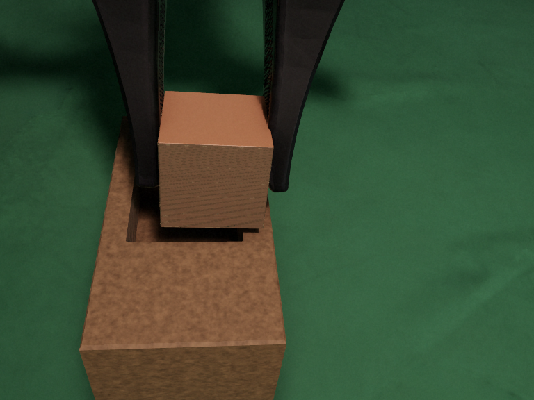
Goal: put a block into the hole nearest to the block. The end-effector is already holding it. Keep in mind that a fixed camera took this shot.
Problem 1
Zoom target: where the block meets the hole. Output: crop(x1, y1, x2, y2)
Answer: crop(20, 40, 320, 340)
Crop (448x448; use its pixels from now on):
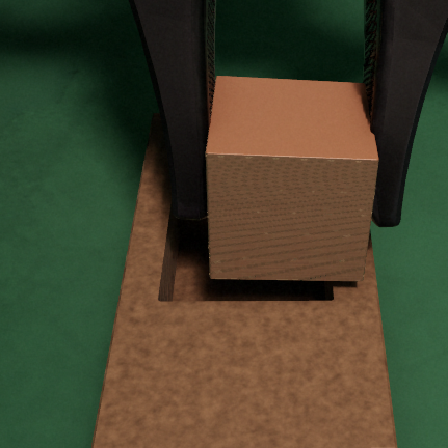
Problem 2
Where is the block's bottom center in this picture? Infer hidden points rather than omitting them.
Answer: [287, 235]
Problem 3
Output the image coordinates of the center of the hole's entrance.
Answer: [248, 240]
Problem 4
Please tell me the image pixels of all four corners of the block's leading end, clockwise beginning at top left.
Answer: [218, 193], [352, 197], [363, 282], [209, 279]
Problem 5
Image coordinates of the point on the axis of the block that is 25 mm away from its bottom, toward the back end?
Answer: [291, 134]
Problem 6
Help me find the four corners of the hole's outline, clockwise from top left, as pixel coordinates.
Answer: [173, 187], [325, 189], [333, 300], [157, 301]
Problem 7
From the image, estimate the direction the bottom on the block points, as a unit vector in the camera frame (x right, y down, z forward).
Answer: [-0.10, 0.78, 0.62]
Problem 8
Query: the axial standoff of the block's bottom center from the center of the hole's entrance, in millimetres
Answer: 3 mm
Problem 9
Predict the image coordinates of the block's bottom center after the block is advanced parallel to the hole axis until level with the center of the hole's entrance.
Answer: [286, 245]
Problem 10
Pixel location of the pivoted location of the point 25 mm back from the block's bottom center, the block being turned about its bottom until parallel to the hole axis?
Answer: [289, 143]
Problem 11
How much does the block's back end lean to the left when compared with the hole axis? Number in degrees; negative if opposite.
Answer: -1
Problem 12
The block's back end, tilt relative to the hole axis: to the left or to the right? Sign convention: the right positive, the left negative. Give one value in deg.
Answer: 1
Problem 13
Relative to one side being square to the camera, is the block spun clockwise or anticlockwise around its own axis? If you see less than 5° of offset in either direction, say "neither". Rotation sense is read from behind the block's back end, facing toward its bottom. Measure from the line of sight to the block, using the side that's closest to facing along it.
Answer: neither
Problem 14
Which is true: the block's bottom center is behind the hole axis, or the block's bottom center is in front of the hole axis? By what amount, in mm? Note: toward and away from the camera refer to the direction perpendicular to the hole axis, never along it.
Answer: In front, 1 mm
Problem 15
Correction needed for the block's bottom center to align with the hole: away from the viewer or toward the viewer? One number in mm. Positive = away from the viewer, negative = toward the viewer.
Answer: 1
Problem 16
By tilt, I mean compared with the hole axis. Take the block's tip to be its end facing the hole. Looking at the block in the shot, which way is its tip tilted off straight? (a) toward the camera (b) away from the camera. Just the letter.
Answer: a
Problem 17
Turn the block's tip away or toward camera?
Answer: away
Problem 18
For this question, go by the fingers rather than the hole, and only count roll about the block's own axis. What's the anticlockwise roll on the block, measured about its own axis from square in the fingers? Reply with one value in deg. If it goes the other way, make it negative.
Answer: 1
